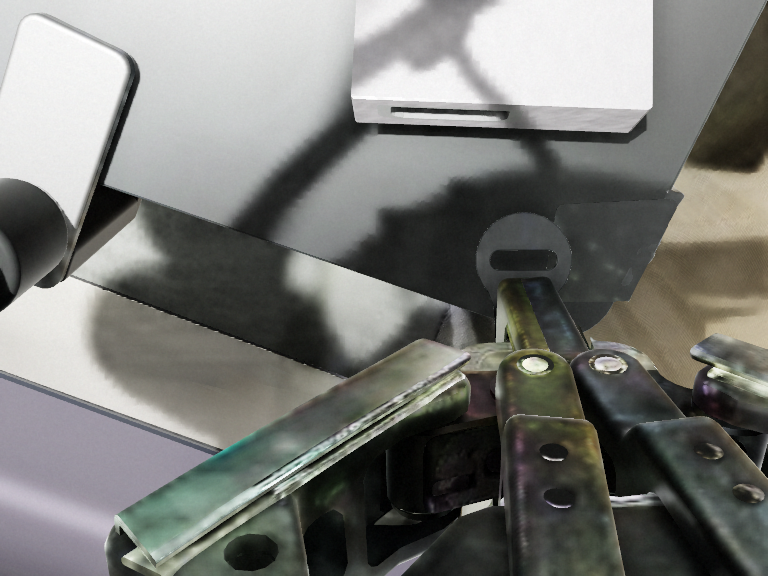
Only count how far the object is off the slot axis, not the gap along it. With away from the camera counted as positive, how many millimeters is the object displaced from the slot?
4.8 mm
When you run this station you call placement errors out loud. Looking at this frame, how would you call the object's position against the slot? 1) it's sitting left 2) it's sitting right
2
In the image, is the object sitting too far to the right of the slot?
Yes
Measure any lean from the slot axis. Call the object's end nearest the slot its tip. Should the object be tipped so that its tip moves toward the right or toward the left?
Its tip should move toward the right.
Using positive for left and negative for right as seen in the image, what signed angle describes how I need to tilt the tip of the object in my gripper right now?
-2°
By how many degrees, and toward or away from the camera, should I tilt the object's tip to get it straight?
8 degrees, away from the camera.
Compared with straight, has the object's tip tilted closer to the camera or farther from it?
Closer to the camera.
